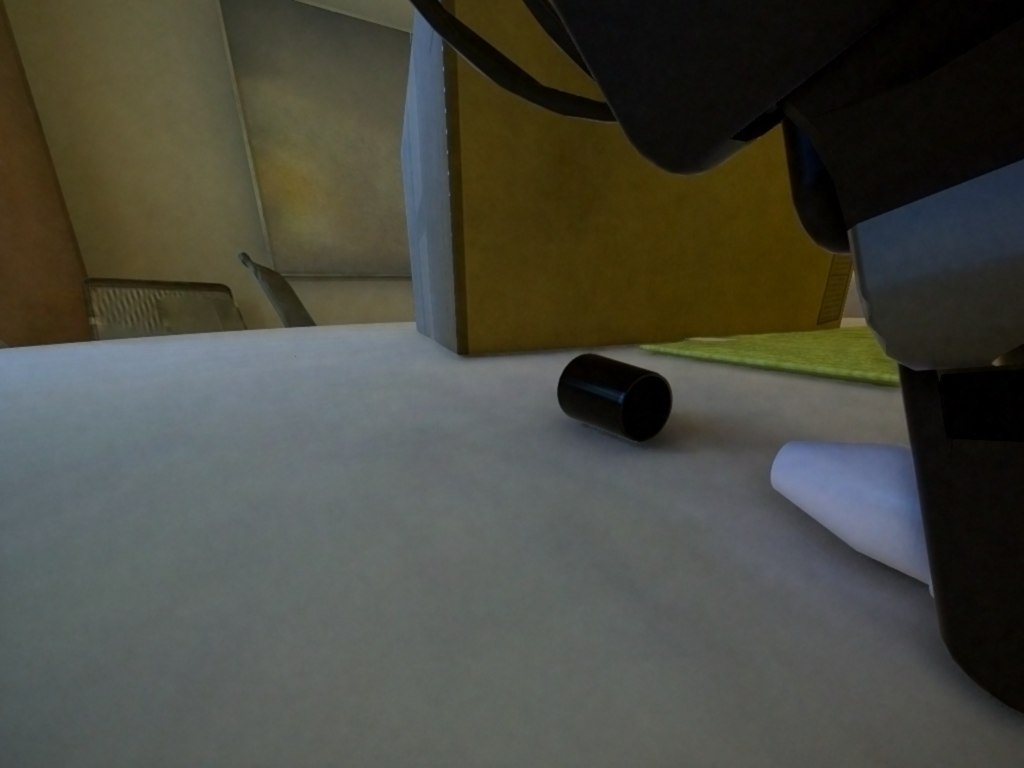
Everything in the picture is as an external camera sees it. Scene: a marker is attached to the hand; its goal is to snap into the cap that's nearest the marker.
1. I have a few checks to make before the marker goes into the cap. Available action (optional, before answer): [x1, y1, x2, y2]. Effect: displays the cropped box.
[590, 150, 990, 550]
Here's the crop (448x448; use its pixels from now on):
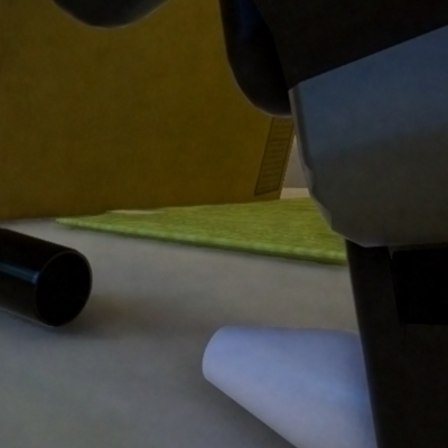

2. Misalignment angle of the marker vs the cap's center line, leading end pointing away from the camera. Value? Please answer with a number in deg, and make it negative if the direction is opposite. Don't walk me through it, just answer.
0

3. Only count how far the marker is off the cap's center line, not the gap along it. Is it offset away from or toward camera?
Away

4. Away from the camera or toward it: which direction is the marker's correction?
Toward the camera.

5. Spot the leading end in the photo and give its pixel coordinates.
(219, 353)

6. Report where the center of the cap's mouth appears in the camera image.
(64, 289)

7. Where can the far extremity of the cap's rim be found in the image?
(86, 297)

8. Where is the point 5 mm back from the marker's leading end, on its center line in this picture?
(267, 370)

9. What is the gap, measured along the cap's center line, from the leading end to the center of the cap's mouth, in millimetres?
26.7 mm

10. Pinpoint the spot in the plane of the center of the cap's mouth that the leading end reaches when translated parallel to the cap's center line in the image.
(65, 297)

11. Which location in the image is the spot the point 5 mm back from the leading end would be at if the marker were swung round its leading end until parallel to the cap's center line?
(267, 370)
